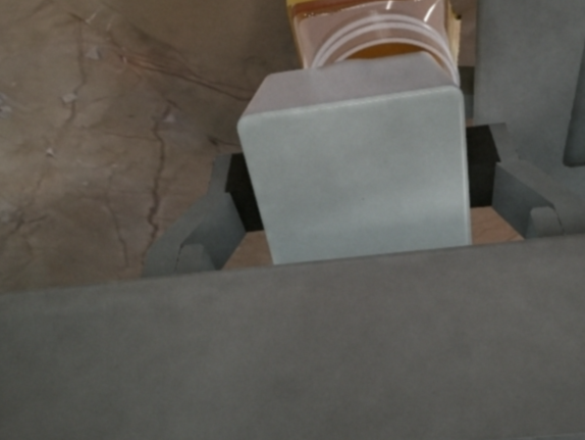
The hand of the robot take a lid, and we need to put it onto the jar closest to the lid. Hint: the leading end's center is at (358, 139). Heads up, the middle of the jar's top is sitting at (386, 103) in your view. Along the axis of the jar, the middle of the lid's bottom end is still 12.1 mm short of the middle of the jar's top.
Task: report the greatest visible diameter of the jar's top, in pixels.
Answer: 148 px
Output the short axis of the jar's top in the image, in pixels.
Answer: 114 px
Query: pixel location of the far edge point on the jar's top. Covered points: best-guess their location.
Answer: (397, 154)
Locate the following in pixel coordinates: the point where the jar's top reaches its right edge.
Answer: (459, 86)
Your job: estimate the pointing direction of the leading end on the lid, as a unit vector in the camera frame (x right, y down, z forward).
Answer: [-0.03, -0.46, 0.89]
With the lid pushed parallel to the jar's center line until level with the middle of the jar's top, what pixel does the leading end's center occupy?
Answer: (353, 115)
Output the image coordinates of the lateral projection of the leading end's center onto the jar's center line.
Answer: (393, 127)
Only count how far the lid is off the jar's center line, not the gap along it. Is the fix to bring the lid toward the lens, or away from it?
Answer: Toward the lens, 1.9 mm.
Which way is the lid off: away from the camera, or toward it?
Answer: away
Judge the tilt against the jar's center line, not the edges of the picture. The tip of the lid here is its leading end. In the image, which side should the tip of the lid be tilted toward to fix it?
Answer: Left
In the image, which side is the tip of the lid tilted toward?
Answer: Right
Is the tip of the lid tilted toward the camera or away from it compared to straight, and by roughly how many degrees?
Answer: Away from the camera, 17°
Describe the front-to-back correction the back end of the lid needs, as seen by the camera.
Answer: Leaning away from the camera
